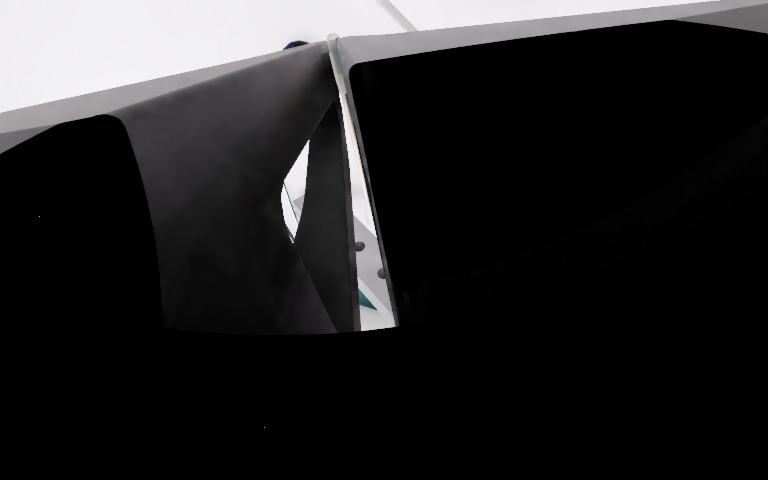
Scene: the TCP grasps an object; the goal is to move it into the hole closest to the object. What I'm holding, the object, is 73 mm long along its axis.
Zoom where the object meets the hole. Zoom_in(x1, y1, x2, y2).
zoom_in(300, 120, 480, 300)
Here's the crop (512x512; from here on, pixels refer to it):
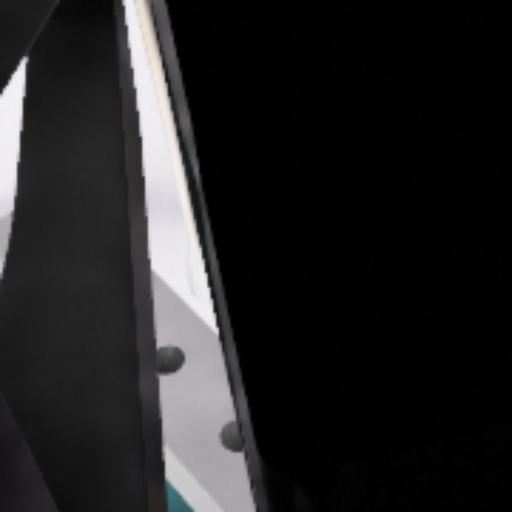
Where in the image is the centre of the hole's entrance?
(238, 435)
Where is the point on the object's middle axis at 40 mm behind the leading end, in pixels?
(163, 84)
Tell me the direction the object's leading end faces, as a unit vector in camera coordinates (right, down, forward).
[0.09, 0.48, 0.87]
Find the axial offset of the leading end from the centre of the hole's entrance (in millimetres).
40 mm
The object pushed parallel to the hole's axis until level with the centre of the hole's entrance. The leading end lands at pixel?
(241, 449)
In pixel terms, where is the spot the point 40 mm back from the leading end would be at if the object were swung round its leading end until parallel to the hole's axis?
(159, 50)
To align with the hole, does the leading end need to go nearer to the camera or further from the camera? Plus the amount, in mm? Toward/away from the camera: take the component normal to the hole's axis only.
Further, 3 mm
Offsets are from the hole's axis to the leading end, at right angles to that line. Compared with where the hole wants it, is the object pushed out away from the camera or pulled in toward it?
Pulled in
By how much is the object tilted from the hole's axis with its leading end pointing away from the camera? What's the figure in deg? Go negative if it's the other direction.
7
